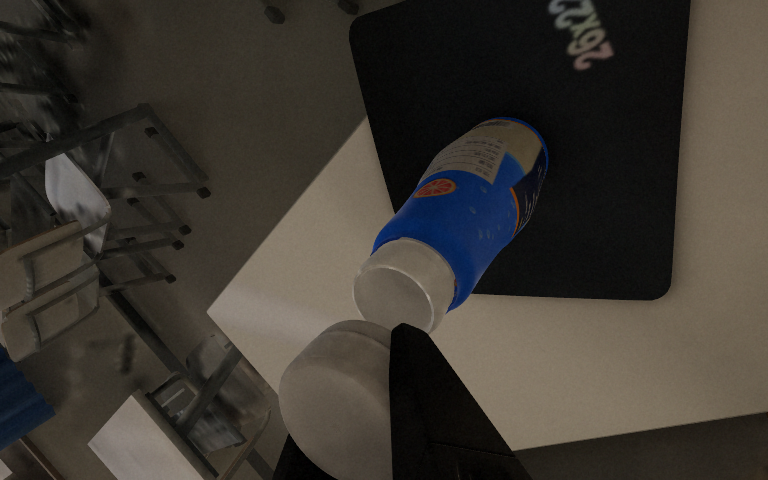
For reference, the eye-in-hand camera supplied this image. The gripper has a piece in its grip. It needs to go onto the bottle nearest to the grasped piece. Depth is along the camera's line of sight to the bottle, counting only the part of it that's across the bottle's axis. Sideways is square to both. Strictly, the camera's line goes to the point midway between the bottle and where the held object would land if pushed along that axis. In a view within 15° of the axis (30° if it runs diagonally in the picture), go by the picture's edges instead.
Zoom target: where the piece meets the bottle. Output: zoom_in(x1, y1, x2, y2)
zoom_in(230, 170, 540, 480)
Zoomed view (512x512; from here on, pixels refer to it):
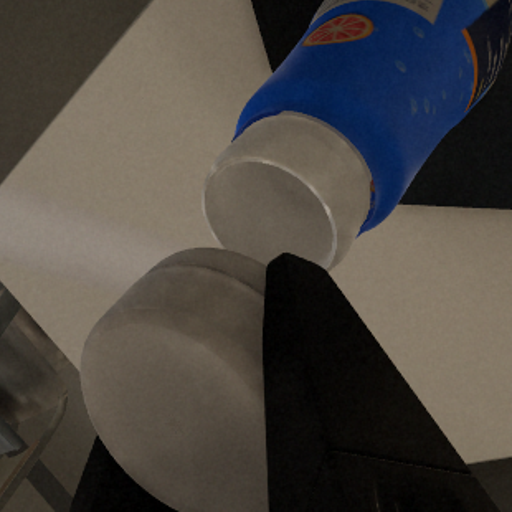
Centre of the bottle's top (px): [267, 221]
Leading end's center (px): [233, 344]
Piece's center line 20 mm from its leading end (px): [175, 423]
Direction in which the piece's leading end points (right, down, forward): [0.42, -0.28, 0.86]
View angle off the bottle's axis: 45 deg
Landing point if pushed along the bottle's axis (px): [284, 267]

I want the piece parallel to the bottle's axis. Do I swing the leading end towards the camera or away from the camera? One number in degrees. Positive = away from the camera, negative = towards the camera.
-9

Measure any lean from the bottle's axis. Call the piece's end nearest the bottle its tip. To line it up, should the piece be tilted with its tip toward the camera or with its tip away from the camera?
Tilt it 9° with its tip toward the camera.

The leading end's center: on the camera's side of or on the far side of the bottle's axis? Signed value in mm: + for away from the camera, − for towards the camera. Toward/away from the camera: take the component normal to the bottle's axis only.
8.1

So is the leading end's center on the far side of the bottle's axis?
Yes
